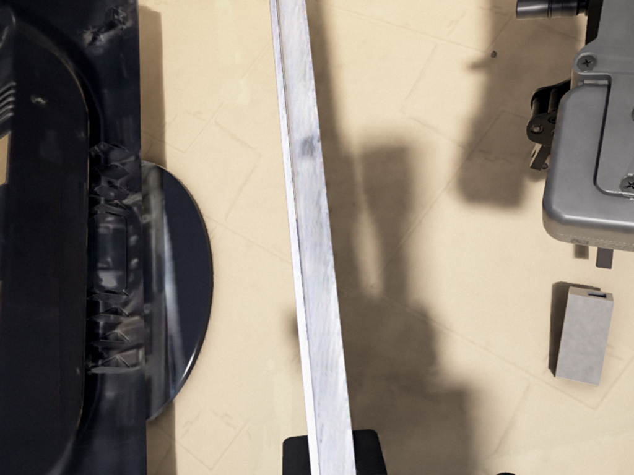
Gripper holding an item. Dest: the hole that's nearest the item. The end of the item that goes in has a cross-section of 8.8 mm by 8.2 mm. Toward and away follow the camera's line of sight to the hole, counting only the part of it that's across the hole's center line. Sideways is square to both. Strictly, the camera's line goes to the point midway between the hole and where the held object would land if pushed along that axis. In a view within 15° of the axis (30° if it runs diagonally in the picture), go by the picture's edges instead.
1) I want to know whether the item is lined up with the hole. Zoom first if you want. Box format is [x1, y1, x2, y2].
[534, 220, 634, 320]
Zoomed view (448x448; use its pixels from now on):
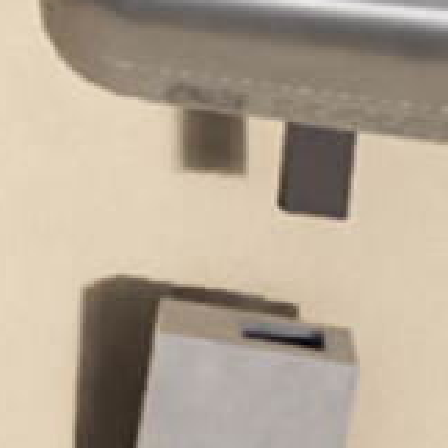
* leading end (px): (311,213)
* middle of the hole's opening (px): (282,334)
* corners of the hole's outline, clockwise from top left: (242,318), (322,331), (325,351), (242,337)
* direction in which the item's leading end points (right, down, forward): [-0.08, 0.99, 0.08]
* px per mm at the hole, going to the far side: 1.8
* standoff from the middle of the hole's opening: 17.8 mm
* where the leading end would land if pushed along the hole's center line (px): (288,345)
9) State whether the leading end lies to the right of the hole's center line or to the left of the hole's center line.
right
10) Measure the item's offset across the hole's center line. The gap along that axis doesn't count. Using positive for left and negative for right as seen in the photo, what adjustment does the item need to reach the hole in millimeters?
+0.9 mm
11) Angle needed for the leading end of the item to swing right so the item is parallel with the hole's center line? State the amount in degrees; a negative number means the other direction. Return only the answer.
-3
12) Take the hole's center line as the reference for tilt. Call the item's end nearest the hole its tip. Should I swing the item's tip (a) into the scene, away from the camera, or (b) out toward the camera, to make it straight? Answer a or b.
a
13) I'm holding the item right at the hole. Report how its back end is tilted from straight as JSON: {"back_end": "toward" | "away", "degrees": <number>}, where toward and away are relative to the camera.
{"back_end": "away", "degrees": 6}
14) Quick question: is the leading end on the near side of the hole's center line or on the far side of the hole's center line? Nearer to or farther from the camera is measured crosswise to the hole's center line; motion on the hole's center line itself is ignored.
near side
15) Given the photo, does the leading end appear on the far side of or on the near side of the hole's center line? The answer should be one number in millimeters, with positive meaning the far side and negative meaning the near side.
-5.7
